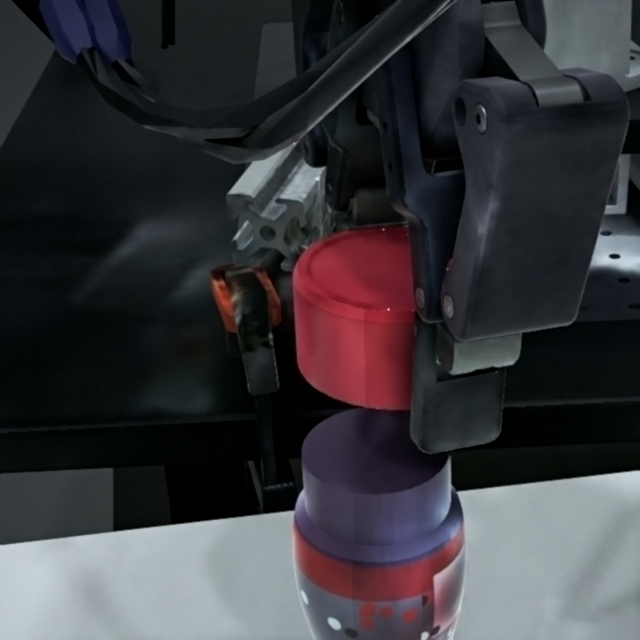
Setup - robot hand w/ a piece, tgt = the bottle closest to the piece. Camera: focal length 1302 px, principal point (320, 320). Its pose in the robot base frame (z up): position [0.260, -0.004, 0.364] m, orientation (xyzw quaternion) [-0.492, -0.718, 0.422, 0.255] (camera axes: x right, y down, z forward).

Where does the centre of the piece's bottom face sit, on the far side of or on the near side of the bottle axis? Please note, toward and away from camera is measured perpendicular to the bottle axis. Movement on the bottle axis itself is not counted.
near side
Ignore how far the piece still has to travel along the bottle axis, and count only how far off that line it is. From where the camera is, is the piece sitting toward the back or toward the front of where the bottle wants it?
front
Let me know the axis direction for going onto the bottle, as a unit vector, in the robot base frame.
[0.00, 0.00, -1.00]
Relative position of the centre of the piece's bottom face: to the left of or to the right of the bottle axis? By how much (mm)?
right, 6.2 mm
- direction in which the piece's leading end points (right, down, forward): [0.03, 0.88, 0.47]
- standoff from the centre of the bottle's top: 36.0 mm
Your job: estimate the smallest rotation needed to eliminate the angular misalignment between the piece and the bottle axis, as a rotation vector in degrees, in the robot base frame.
[0, 3, 0]
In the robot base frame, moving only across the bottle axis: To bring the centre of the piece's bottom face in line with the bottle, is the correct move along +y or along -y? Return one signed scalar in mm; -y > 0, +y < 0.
9.4
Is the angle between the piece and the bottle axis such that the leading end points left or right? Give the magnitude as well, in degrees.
left, 1.0°
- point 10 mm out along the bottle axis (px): (374, 419)
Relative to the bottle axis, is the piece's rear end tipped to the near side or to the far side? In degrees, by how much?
far side, 3.0°
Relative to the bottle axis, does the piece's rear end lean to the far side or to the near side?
far side
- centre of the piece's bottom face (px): (396, 359)
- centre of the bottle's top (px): (375, 448)
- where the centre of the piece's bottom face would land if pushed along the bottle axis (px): (398, 469)
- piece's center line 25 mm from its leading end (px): (395, 272)
